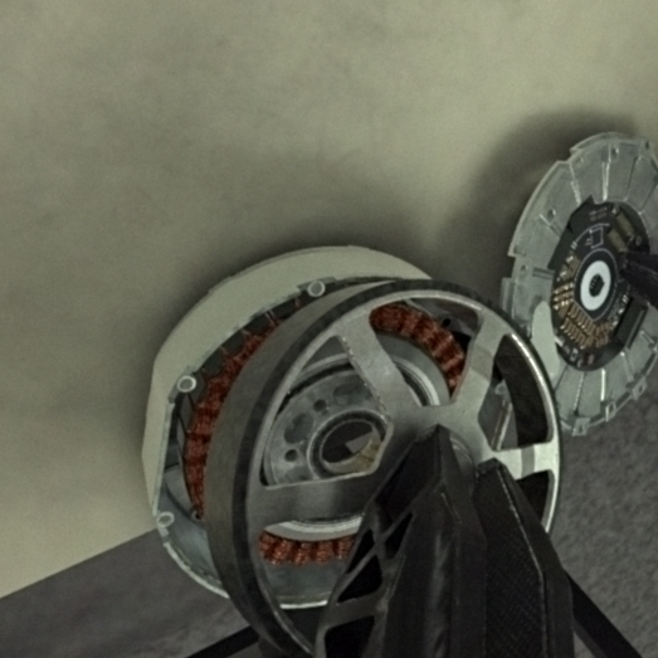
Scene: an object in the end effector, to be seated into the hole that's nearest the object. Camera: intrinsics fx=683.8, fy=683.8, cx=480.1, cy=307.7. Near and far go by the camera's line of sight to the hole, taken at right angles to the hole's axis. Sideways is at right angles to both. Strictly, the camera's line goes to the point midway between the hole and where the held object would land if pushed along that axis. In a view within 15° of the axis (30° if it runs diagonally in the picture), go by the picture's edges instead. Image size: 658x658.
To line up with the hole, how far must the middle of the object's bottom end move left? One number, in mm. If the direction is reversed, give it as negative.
1.4
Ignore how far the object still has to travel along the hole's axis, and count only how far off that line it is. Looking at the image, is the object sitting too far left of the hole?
No
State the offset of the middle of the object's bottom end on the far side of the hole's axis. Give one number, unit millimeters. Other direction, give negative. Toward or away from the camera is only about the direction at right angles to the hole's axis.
-2.3
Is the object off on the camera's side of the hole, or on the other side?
the camera's side
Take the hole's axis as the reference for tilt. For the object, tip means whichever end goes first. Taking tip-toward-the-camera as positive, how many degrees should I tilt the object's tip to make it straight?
14 degrees
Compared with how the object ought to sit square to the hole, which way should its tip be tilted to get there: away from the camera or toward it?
Toward it
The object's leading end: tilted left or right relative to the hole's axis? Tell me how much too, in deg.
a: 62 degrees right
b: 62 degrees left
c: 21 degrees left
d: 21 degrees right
c
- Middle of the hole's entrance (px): (350, 447)
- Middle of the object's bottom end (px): (366, 461)
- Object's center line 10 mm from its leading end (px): (389, 466)
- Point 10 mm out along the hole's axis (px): (364, 468)
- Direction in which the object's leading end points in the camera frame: [-0.65, 0.04, 0.76]
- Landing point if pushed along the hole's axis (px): (351, 438)
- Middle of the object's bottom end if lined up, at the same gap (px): (365, 470)
